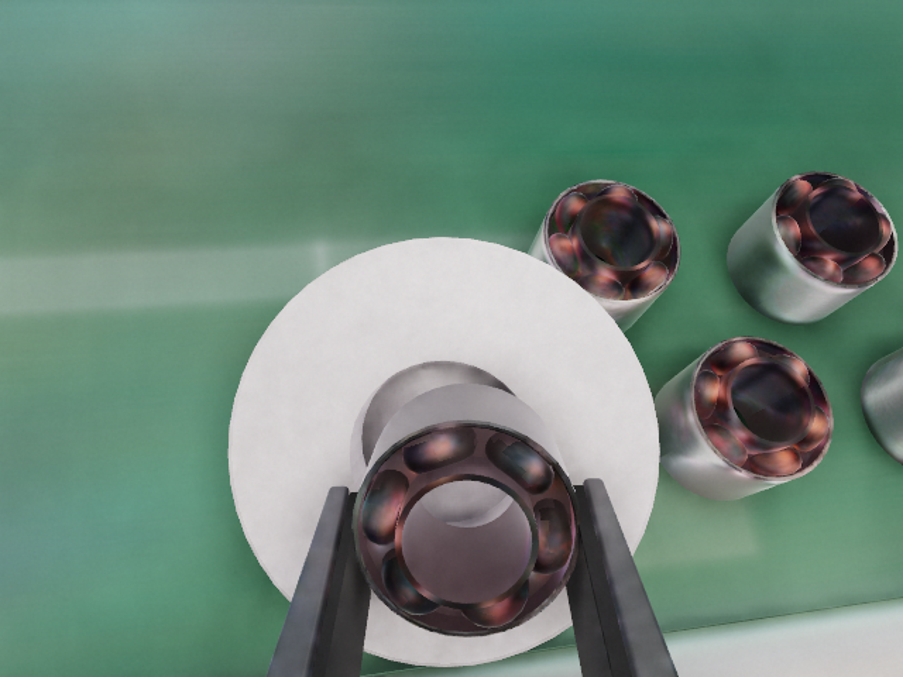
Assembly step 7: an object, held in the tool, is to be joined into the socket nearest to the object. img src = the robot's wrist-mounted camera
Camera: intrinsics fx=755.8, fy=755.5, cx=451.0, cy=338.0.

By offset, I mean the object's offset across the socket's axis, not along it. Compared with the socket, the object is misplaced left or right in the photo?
Right
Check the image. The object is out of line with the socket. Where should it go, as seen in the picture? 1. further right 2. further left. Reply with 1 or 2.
2
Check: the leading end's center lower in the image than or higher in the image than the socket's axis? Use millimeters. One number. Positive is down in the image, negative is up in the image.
+4.1
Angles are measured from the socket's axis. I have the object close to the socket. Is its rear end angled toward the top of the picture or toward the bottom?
Bottom
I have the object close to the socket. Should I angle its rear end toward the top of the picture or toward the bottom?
Top
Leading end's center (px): x=466, y=475
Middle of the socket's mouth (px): x=442, y=454
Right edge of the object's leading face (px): x=561, y=476
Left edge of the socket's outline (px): x=349, y=453
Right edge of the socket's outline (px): x=536, y=454
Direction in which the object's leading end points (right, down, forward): [0.02, -0.16, 0.99]
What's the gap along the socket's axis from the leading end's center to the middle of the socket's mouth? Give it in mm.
Hard to tell from nearly end-on: probably 0 to 17 mm. A side view would settle it.
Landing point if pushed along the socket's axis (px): x=466, y=470
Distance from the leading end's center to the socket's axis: 7.0 mm
